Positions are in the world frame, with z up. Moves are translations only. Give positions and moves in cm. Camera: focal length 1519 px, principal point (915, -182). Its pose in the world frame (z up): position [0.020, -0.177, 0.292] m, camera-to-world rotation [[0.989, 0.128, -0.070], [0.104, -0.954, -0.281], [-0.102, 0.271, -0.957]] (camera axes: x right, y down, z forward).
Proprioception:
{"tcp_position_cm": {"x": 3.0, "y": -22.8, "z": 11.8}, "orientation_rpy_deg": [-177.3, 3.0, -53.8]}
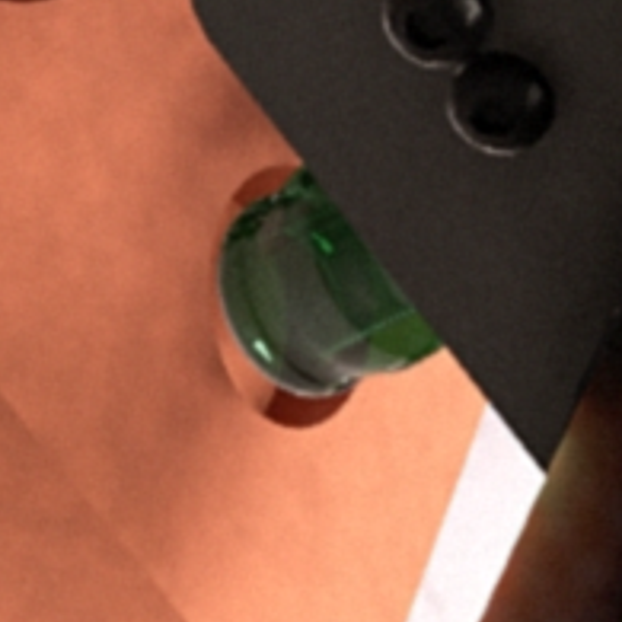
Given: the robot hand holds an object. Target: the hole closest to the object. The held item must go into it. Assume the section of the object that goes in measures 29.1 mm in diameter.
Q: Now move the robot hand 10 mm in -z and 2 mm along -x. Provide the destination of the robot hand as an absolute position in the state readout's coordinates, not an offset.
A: {"x": 2.8, "y": -22.8, "z": 10.8}
